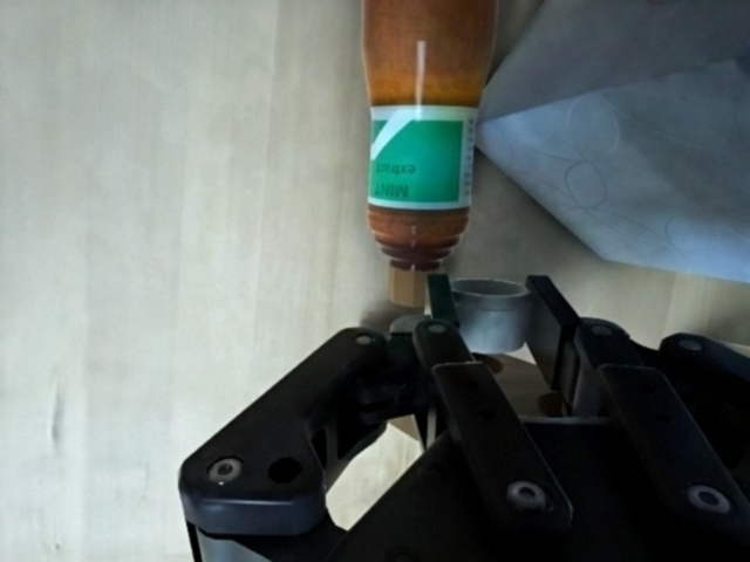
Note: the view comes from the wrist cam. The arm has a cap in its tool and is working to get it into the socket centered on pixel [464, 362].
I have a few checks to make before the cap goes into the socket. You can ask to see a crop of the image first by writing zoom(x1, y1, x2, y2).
zoom(310, 220, 550, 460)
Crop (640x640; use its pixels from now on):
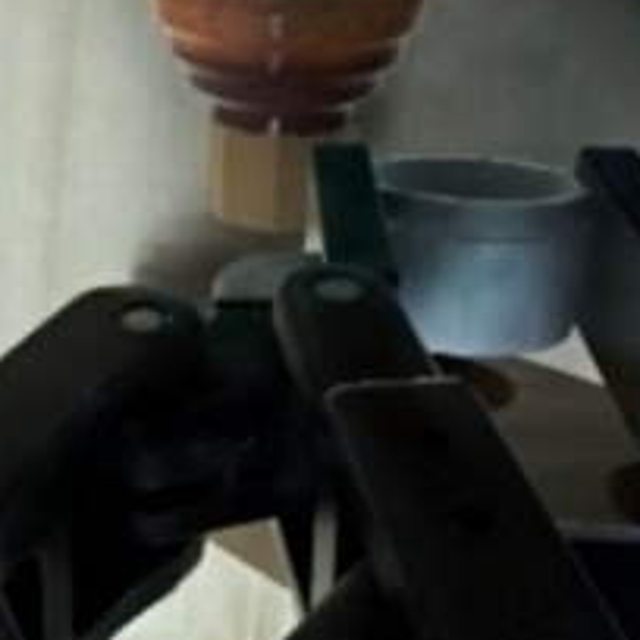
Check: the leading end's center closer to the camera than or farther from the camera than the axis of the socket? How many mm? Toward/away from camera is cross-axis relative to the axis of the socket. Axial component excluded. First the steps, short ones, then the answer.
Leading end at [460, 325], socket at [411, 380]
Gap along the axis ≈ 14.5 mm
Pushed straight in, it lands at [452, 431]
Its miss has a component of 46.8 px closer to the camera
Scale that way ≈ 2.44 px/mm
Offset = 46.8 / 2.44 = 19.2 mm
=> closer, 19.2 mm
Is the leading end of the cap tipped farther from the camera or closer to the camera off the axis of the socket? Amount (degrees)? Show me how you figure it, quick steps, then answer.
If it were straight, the cap would be seen about 74° from end-on
It's seen about 72° from end-on
Its back end leans 74 - 72 = 2° closer to the camera, so its leading end points farther from the camera
=> farther, 2 degrees
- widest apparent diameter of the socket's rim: 211 px
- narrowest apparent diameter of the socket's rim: 67 px
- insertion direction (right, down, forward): [-0.03, 0.98, 0.17]
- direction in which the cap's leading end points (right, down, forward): [-0.02, 0.98, 0.19]
